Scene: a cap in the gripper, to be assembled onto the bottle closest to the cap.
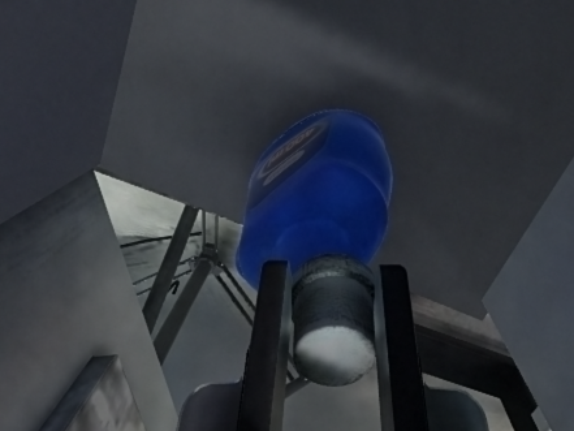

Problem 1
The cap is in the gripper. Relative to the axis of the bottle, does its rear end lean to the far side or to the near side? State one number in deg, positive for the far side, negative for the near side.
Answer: 3.3
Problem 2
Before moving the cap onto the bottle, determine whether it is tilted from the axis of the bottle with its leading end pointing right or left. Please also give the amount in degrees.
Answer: Left, 1.1°
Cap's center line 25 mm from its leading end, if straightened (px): [332, 354]
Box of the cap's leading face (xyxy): [289, 252, 377, 323]
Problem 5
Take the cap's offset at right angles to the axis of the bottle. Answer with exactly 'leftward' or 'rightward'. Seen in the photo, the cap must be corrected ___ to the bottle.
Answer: leftward
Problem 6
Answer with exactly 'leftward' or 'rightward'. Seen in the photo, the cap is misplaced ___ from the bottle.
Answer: rightward
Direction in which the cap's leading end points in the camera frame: [-0.01, -0.40, 0.91]
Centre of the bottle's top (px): [303, 272]
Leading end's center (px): [333, 289]
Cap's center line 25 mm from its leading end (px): [334, 359]
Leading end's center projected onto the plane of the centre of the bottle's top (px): [333, 272]
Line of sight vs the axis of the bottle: 33.4°
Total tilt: 3.4°
